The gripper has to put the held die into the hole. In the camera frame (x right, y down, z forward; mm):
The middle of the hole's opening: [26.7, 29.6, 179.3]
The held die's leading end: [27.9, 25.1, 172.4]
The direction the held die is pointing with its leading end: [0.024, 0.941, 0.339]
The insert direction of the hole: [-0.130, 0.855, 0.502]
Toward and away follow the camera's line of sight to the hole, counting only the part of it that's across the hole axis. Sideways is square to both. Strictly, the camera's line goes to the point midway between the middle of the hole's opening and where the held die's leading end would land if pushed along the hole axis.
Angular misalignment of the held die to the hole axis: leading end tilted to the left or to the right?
Right

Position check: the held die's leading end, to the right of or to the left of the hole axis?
Right

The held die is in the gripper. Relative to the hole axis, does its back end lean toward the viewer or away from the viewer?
Away

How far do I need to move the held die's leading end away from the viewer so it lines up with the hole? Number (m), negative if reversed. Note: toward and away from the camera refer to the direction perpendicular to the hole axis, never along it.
0.0034
